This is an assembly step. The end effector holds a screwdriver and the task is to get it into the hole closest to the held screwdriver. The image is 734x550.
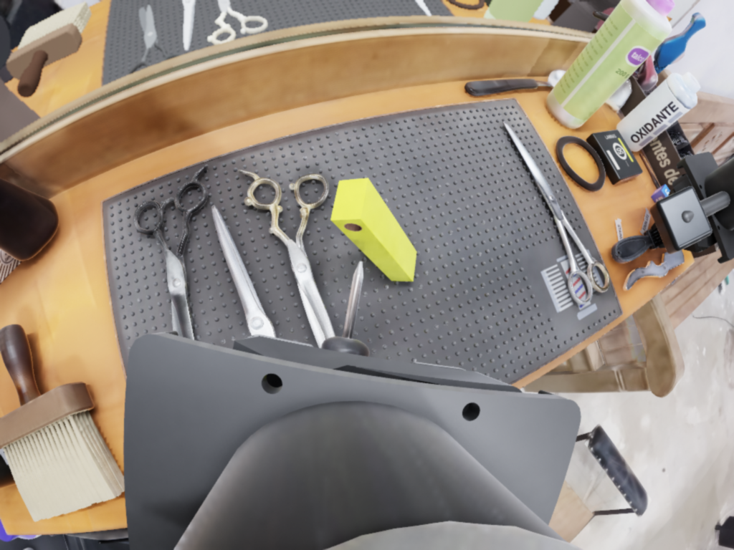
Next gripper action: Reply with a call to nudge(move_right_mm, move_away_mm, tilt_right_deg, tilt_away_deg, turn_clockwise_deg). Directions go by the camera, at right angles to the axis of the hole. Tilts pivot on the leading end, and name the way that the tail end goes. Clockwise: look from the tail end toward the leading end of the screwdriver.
nudge(-6.6, -0.3, 0, -7, 0)
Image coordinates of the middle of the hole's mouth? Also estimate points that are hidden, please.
(353, 227)
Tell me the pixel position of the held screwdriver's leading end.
(360, 261)
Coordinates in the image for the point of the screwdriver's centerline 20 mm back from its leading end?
(353, 302)
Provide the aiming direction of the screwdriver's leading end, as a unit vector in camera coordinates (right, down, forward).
[0.17, -0.97, 0.17]
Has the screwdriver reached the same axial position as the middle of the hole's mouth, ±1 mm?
No
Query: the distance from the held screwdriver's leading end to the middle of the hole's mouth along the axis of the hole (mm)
17
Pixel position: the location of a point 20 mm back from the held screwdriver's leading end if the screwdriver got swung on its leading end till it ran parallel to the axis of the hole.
(354, 301)
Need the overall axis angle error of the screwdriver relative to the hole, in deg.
6.6
